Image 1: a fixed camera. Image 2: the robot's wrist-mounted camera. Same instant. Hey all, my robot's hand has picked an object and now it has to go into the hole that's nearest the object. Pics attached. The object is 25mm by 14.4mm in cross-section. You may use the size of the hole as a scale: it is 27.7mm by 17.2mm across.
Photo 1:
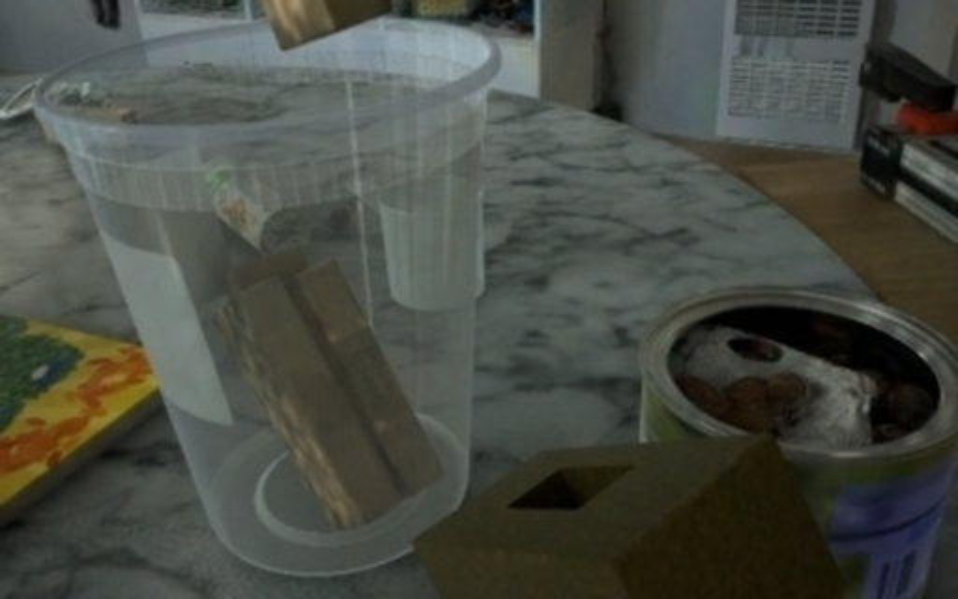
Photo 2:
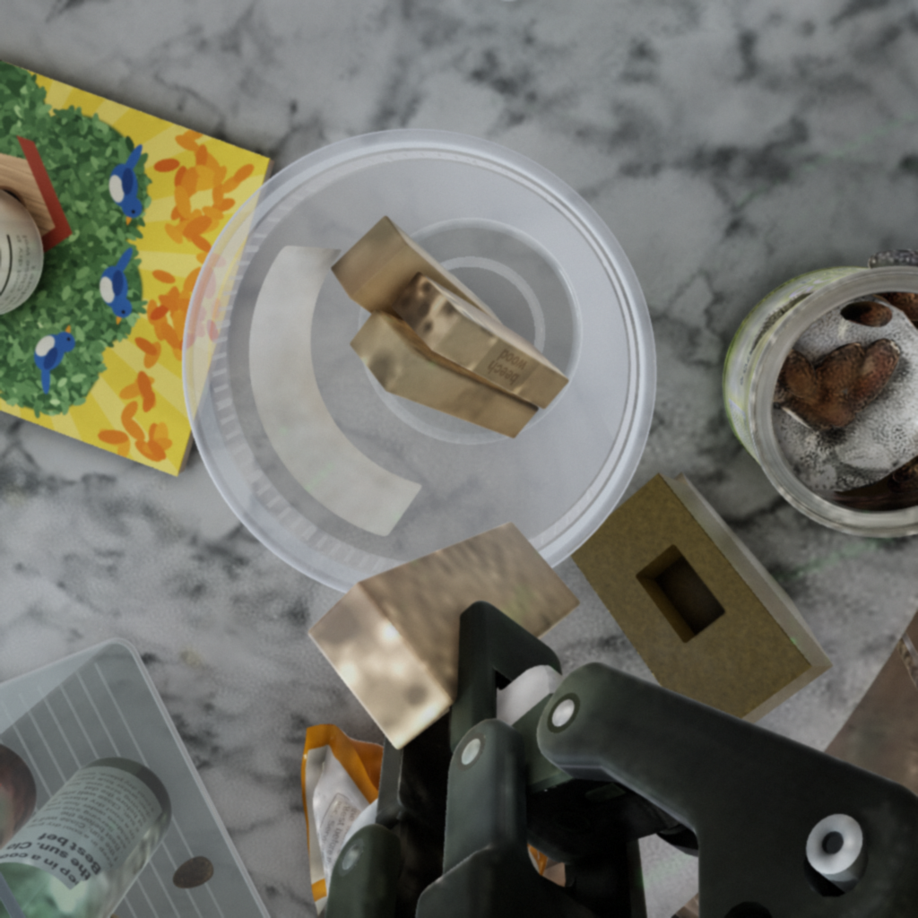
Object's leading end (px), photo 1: [336, 32]
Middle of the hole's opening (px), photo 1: [567, 487]
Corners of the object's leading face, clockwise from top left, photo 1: [280, 53], [335, 32], [396, 10], [336, 33]
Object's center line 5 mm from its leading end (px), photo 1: [326, 8]
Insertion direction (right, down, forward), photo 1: [0.45, 0.89, 0.05]
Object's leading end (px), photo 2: [525, 580]
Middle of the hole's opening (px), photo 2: [679, 593]
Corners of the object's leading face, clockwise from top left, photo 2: [470, 558], [511, 519], [582, 602], [538, 640]
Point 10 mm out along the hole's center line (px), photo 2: [668, 591]
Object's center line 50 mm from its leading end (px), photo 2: [437, 631]
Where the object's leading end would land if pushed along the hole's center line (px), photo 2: [678, 601]
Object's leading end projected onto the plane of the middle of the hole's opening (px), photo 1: [567, 491]

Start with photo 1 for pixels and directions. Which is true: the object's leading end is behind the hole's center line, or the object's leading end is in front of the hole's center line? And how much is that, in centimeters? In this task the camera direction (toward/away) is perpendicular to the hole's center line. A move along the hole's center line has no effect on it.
In front, 0.25 cm

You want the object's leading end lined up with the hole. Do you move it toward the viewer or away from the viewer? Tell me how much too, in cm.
Away, 0.25 cm

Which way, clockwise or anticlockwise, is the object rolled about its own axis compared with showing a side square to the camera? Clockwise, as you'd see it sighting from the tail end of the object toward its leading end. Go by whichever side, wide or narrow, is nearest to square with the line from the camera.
Anticlockwise

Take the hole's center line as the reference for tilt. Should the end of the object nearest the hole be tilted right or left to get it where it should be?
right

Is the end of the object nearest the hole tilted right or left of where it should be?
left

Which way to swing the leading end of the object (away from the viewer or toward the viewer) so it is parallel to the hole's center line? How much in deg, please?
Toward, 15.7°

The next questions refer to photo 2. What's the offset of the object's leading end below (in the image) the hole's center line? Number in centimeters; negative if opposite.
0.25

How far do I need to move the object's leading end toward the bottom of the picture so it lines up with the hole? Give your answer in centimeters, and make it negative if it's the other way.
-0.25
